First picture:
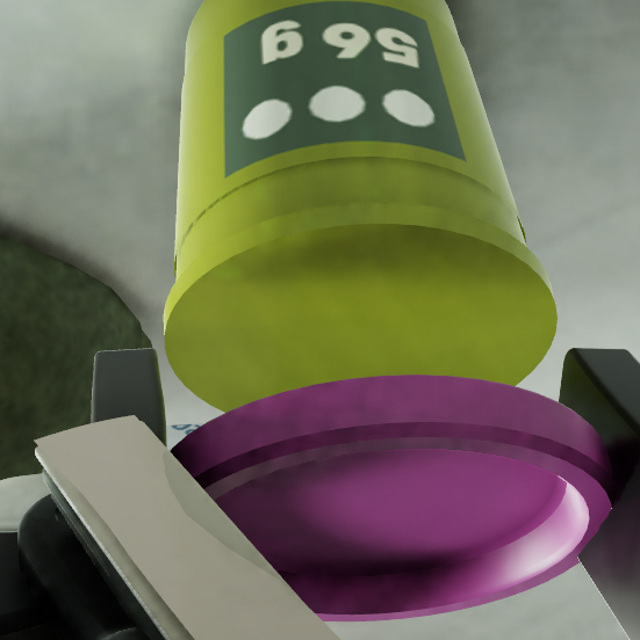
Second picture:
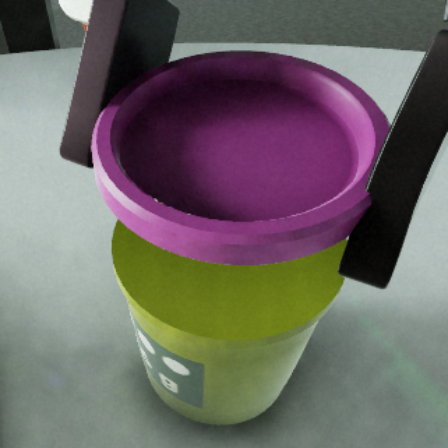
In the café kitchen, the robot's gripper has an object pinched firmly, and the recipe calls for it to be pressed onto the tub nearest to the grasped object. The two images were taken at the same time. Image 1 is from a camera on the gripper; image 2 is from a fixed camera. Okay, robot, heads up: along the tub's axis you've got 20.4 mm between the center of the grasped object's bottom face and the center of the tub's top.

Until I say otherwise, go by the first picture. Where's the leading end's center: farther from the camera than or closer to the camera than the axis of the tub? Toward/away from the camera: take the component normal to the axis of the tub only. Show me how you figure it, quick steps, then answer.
The first picture: leading end at (375, 486), tub at (359, 340)
The second picture: leading end at (233, 153), tub at (225, 237)
Let g be the gap along the axis, d the offset away from the first picture's camera, and s the offset to the right in the first picture
s ≈ 0.4 mm
In the first picture it looks 16.1 mm out along the axis: 0.85 g + 0.53 d = 16.1
In the second picture it looks 15.1 mm out along the axis: 0.66 g - 0.73 d - 0.18 s = 15.1
Solving: g = 20.4 mm, d = -2.3 mm
Final answer: Closer
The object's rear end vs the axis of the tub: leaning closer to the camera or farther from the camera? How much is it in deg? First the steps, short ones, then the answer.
If it were straight, the object would be seen about 64° from end-on
It's seen about 65° from end-on
Its rear end leans 65 - 64 = 1° farther from the camera, so its leading end points closer to the camera
Final answer: Farther, 1 degree
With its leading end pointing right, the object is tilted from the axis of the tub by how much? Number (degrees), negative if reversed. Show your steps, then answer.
Leading end at (375, 486)
10 mm back along its center line: (385, 572)
If it were straight, that would be at (383, 572)
The difference has a component of 2.2 px right
At about 9.5 px/mm, that's 2.2 / 9.5 = 0.2 mm
Its rear end leans asin(0.2 / 10) = 1° that way, so its leading end points left
Final answer: -1
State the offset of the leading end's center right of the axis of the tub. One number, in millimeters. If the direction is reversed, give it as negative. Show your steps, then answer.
Leading end at (375, 486), tub at (359, 340)
Gap along the axis ≈ 20.4 mm
Pushed straight on, it lands at (361, 330)
Its miss has a component of 3.3 px right
Scale that way ≈ 8.48 px/mm
Offset = 3.3 / 8.48 = 0.4 mm
Final answer: +0.4
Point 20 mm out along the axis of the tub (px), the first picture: (372, 492)
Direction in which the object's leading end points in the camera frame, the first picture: [-0.03, -0.82, 0.56]
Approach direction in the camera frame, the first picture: [0.00, -0.81, 0.58]
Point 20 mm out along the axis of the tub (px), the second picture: (227, 163)
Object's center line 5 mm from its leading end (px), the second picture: (234, 132)
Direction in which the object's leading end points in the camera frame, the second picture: [0.12, 0.70, 0.71]
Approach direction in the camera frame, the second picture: [0.13, 0.72, 0.68]
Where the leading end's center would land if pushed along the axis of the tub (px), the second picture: (229, 230)
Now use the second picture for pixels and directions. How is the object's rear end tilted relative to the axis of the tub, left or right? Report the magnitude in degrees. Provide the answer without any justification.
Right, 1 degree
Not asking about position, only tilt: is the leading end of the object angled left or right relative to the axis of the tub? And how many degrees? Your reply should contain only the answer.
Left, 1 degree
